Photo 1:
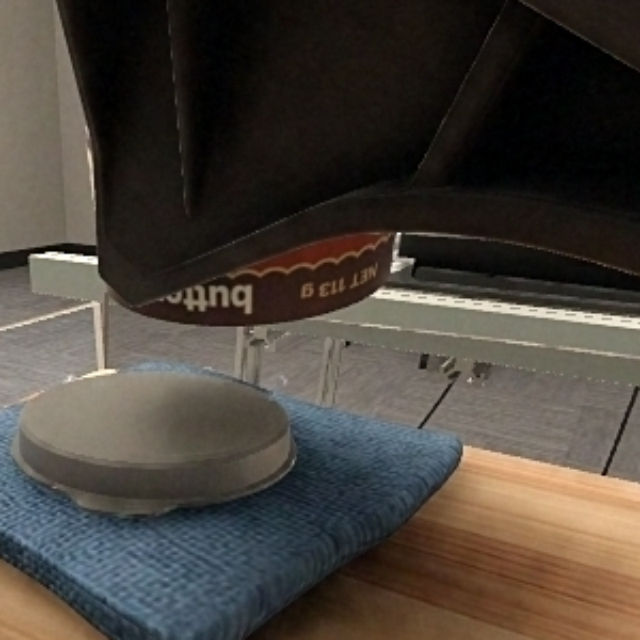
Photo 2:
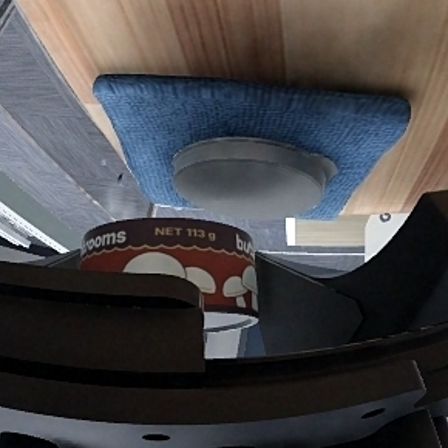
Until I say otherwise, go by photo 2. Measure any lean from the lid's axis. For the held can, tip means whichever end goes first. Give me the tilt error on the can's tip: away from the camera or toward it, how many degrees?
Away from the camera, 3.8°

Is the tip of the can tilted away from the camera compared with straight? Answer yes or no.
yes

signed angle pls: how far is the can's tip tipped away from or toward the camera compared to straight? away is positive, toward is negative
+3.8°

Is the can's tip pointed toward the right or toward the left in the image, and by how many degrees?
Toward the left, 10.7°

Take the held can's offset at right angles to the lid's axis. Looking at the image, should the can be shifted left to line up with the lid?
No
